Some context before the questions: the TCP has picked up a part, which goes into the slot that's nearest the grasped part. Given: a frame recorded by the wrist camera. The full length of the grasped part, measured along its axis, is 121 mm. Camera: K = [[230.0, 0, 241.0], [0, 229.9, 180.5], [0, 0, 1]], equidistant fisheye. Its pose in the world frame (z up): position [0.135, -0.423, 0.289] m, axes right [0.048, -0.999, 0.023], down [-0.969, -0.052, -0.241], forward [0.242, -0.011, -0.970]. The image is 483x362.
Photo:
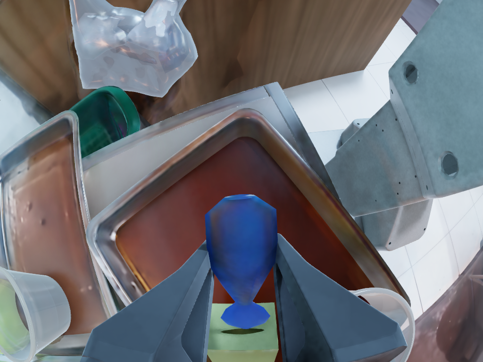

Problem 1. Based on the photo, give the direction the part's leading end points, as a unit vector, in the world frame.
[-0.68, -0.08, -0.73]
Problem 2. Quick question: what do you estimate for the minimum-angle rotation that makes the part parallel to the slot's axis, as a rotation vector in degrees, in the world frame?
[0, 2, 0]
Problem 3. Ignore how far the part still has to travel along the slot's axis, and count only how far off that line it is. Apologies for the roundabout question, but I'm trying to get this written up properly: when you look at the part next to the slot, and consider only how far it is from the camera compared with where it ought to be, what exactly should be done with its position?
Move it farther from the camera
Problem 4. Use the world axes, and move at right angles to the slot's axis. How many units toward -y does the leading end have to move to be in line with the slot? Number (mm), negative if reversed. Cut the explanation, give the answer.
-3
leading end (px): [246, 327]
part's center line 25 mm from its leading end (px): [245, 314]
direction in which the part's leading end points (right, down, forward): [0.03, 0.84, 0.54]
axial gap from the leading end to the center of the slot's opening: 17 mm
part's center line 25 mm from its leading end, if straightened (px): [245, 313]
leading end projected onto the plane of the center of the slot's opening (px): [246, 334]
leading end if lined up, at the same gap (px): [241, 323]
